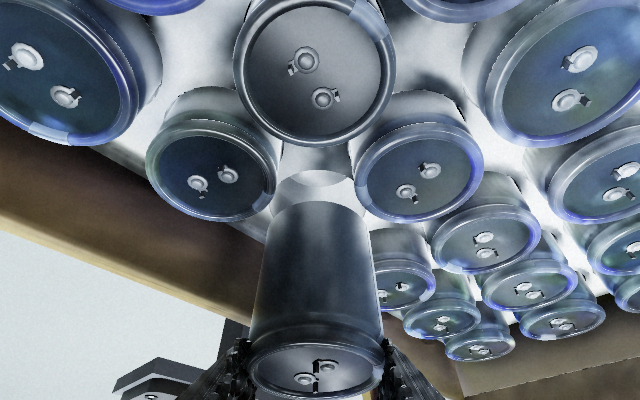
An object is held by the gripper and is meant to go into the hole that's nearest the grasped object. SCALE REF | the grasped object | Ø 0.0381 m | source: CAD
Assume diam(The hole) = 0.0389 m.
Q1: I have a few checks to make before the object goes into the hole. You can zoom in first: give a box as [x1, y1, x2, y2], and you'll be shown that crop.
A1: [150, 20, 530, 400]
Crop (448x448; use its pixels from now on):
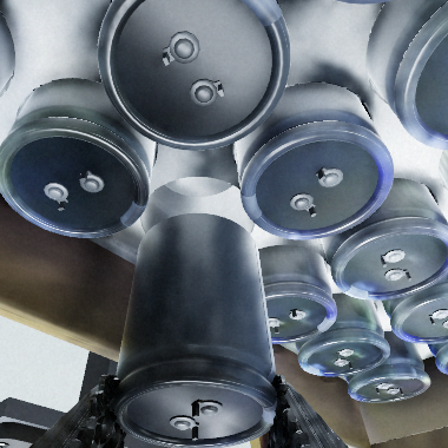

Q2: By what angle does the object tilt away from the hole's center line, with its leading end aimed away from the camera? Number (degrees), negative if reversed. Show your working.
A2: If it were straight, the object would be seen about 51° from end-on
It's seen about 47° from end-on
Its rear end leans 51 - 47 = 4° towards the camera, so its leading end points away from the camera
Final answer: 4

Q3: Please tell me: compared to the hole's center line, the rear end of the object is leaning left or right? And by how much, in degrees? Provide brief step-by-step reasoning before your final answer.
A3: Leading end at (198, 255)
50 mm back along its center line: (195, 420)
If it were straight, that would be at (196, 426)
The difference has a component of 0.7 px left
At about 4.41 px/mm, that's 0.7 / 4.41 = 0.2 mm
Its rear end leans asin(0.2 / 50) = 0° that way
Final answer: 0°

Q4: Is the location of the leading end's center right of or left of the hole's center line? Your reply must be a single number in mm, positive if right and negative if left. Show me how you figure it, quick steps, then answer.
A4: Leading end at (198, 255), hole at (198, 221)
Gap along the axis ≈ 14.9 mm
Pushed straight in, it lands at (198, 222)
Its miss has a component of 0.5 px right
Scale that way ≈ 2.87 px/mm
Offset = 0.5 / 2.87 = 0.2 mm
Final answer: 0.2
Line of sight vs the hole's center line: 46°
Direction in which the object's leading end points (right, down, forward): [0.01, -0.65, 0.76]
